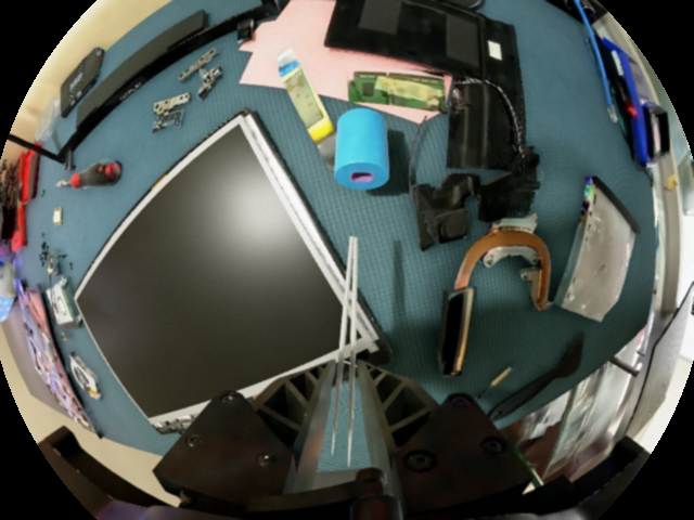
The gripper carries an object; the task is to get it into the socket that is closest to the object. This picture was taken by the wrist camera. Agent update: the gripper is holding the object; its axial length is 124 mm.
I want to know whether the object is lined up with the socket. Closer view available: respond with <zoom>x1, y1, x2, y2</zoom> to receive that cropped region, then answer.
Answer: <zoom>290, 160, 470, 340</zoom>
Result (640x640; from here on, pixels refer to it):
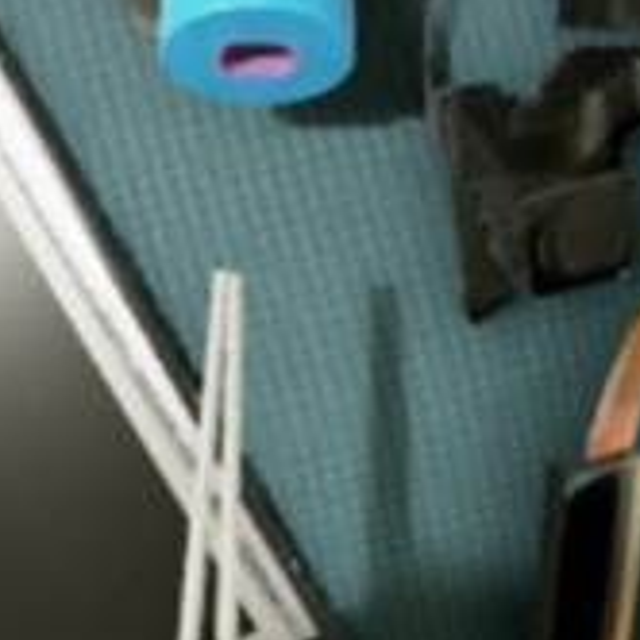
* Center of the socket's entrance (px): x=257, y=59
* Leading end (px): x=228, y=273
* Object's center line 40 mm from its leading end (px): x=212, y=585
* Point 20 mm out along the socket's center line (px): x=256, y=184
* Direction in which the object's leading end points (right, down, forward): [0.05, -1.00, 0.08]
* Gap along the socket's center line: 33.8 mm
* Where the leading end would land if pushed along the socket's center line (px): x=232, y=47
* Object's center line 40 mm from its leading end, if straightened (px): x=220, y=590
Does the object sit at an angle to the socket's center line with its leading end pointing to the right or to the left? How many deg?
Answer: Right, 2°
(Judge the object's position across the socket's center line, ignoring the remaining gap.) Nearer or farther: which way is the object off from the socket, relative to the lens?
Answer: Nearer
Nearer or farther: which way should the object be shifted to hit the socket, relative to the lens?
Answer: Farther
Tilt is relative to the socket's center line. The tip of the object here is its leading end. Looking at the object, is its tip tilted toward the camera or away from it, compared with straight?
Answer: toward
